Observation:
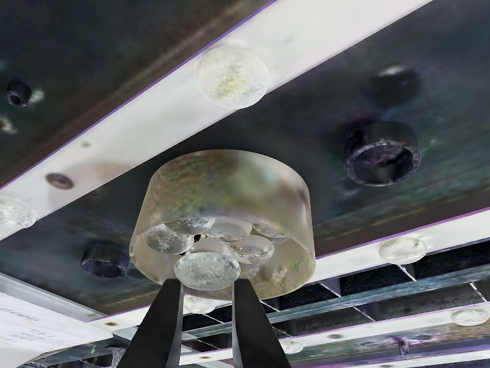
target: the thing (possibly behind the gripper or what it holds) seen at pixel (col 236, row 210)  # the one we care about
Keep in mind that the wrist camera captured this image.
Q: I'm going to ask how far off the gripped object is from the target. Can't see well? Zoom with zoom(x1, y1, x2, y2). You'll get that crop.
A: zoom(130, 140, 300, 310)
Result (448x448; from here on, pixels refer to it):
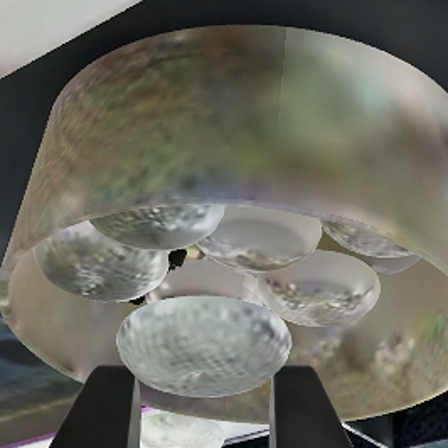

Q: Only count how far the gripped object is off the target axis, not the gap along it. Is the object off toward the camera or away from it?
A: toward

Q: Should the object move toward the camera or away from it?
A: away

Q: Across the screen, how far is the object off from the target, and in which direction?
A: 5.6 mm to the left

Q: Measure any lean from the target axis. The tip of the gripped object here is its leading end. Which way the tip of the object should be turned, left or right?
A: It should be turned to the right.

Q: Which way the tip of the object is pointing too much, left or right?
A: It points too much to the left.

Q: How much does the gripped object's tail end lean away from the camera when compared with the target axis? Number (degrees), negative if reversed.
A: 0

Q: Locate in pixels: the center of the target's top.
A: (279, 184)

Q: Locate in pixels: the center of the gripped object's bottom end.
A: (204, 334)

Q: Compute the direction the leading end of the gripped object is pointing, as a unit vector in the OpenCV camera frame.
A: [-0.02, -0.81, 0.59]

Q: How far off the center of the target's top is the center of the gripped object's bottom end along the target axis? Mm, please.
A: 19.9 mm

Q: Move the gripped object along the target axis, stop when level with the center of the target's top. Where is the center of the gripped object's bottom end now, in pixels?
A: (228, 154)

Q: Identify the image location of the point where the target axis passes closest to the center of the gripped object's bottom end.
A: (263, 361)
